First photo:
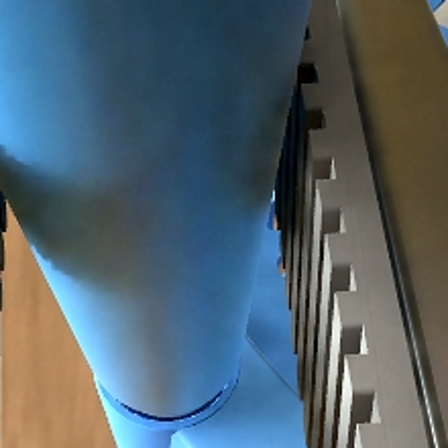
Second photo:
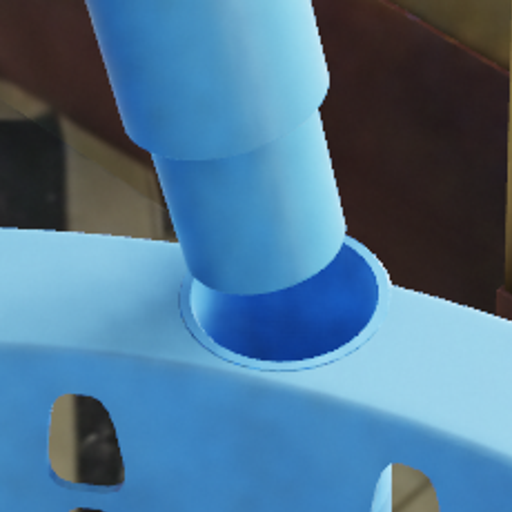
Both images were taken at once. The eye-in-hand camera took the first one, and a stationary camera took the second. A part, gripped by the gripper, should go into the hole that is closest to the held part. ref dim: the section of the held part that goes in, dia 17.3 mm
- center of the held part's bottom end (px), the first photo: (167, 360)
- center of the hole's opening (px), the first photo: (167, 361)
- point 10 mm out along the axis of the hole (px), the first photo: (163, 333)
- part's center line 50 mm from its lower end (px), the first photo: (156, 281)
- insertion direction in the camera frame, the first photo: [0.03, 0.38, 0.92]
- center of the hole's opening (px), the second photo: (284, 294)
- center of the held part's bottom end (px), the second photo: (266, 247)
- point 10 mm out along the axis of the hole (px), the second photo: (280, 225)
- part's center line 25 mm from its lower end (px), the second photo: (211, 44)
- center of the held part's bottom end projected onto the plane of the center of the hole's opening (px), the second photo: (269, 284)
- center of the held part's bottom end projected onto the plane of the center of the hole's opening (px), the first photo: (169, 374)
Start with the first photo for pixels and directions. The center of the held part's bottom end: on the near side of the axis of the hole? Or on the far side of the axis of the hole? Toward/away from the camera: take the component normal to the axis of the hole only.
near side
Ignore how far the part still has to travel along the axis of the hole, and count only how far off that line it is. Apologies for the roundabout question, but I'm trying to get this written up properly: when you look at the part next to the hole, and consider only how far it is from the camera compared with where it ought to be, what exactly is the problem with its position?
It's too close to the camera
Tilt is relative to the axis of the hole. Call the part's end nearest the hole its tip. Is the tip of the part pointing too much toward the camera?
No
